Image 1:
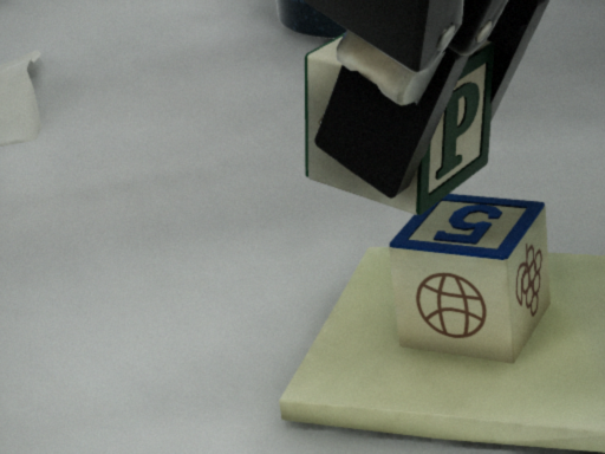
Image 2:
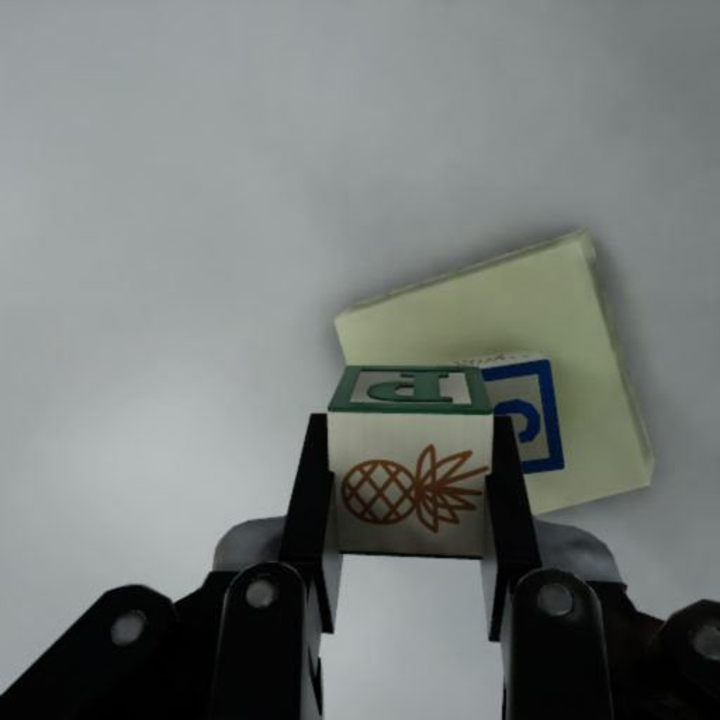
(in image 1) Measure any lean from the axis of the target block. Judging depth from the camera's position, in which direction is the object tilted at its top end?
Toward the camera's position
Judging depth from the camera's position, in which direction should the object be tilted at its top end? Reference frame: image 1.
Away from the camera's position
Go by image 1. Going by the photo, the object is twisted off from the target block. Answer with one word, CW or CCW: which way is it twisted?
CW
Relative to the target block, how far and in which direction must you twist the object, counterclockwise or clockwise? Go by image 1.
Twist it 10° counterclockwise.
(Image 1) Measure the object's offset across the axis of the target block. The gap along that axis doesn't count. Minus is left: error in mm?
-15.0 mm
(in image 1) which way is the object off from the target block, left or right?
left
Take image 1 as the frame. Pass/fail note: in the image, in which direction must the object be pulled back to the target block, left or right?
Right
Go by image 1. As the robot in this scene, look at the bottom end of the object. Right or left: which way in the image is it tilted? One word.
left
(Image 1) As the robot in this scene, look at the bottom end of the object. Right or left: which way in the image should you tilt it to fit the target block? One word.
right
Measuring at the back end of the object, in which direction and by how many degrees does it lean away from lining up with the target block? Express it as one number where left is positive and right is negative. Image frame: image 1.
-7°
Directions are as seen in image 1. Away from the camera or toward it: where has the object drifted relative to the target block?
Toward it
